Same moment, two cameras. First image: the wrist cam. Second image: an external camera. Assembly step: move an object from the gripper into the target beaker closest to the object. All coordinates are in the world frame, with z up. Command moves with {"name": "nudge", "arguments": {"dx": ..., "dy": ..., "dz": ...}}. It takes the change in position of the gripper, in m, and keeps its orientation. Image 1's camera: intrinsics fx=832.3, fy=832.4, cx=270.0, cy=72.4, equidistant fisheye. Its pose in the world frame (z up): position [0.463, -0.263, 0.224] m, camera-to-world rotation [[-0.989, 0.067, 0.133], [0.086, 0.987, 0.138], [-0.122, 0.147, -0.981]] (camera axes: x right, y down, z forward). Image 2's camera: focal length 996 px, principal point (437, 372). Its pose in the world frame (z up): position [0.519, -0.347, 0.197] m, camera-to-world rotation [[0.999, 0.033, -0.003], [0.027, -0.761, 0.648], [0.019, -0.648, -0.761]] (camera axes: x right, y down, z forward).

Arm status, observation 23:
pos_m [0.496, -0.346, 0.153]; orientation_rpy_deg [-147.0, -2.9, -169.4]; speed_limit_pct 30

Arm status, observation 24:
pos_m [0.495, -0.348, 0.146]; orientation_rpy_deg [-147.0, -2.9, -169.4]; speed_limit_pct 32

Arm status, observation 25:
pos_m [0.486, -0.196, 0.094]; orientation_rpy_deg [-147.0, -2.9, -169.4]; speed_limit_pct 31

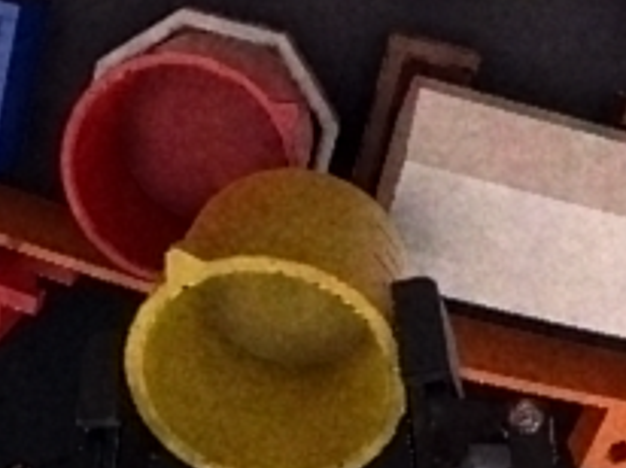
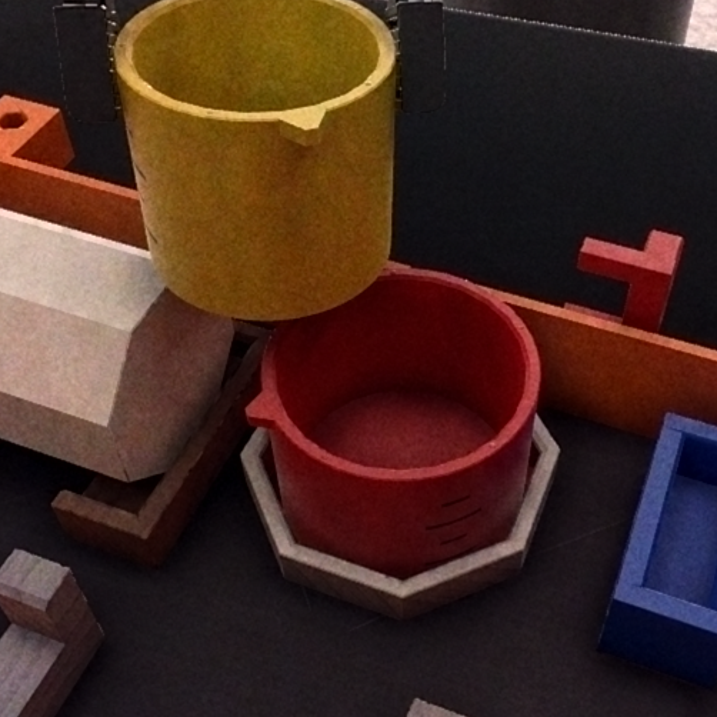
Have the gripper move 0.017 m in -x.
{"name": "nudge", "arguments": {"dx": -0.017, "dy": 0.000, "dz": 0.000}}

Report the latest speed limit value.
31%

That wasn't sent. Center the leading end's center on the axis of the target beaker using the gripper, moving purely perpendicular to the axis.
{"name": "nudge", "arguments": {"dx": 0.027, "dy": -0.020, "dz": 0.000}}
